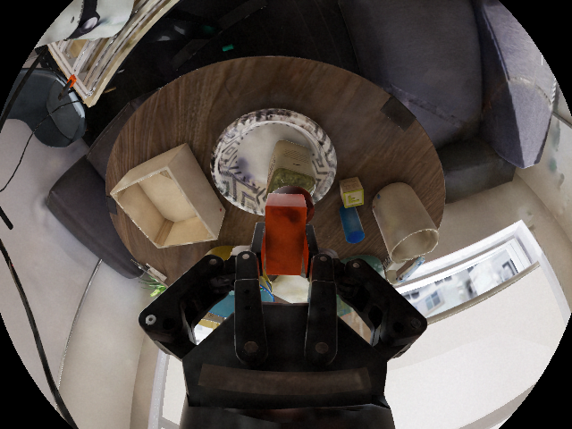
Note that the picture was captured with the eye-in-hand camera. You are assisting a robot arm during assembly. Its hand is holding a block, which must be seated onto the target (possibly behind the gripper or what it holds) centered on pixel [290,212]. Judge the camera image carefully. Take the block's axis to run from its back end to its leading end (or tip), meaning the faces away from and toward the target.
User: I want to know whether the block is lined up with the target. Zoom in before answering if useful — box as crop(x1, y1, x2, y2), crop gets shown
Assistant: crop(230, 170, 350, 290)
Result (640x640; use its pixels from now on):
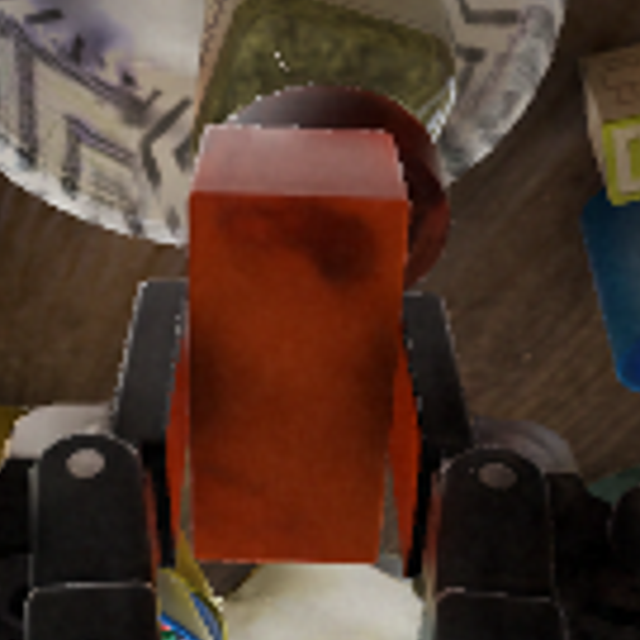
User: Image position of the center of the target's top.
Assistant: [324, 230]
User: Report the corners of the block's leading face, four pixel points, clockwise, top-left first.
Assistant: [204, 123], [392, 129], [368, 458], [204, 453]
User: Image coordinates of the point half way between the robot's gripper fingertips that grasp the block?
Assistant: [291, 335]
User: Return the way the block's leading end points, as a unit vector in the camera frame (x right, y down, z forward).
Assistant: [0.00, -0.40, 0.92]
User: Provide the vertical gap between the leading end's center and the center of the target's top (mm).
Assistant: 16.9
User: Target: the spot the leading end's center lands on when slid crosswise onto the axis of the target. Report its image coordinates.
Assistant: [326, 303]
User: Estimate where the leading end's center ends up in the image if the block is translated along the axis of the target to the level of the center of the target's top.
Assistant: [292, 230]
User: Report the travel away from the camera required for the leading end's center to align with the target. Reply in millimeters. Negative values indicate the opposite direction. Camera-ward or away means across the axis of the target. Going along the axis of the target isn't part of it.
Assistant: 0.0
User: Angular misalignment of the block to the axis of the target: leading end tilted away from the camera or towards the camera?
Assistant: away
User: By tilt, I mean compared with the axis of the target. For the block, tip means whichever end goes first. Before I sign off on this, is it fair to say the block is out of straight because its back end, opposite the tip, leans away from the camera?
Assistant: No
